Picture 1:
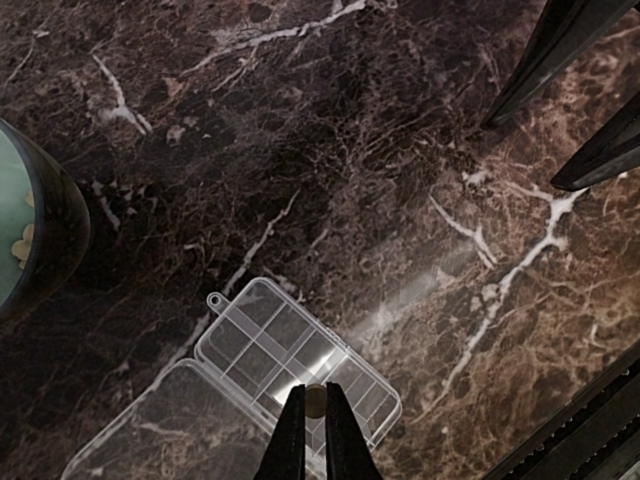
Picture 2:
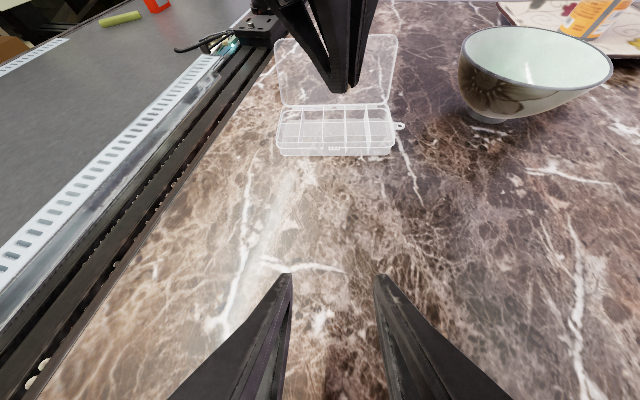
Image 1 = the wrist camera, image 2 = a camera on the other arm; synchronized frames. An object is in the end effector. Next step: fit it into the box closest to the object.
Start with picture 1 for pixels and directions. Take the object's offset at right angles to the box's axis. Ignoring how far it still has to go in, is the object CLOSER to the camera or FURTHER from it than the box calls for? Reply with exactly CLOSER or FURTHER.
CLOSER
